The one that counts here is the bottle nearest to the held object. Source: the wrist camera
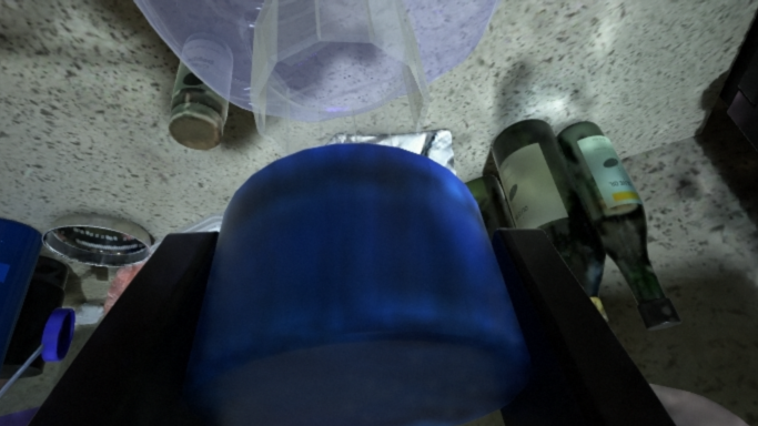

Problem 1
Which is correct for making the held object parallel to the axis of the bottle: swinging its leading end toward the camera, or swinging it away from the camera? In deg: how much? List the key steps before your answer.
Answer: If it were straight, the held object would be seen about 62° from end-on
It's seen about 51° from end-on
Its rear end leans 62 - 51 = 11° toward the camera, so its leading end points away from the camera
Final answer: 11° toward
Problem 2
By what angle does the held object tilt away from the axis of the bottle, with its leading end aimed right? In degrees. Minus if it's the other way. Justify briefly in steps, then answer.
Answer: Leading end at (355, 241)
20 mm back along its center line: (360, 356)
If it were straight, that would be at (366, 363)
The difference has a component of 5.2 px left
At about 7.2 px/mm, that's 5.2 / 7.2 = 0.7 mm
Its rear end leans asin(0.7 / 20) = 2° that way, so its leading end points right
Final answer: 2
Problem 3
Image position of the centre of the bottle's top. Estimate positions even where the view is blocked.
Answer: (343, 116)
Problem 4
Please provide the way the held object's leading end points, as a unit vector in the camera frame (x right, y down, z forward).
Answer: [-0.08, -0.78, 0.62]
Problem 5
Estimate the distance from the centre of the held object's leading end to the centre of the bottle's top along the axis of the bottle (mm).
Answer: 29.5
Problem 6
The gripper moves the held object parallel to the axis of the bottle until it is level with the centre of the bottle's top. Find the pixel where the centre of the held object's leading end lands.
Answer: (343, 115)
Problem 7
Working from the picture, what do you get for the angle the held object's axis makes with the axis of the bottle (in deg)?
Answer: 10
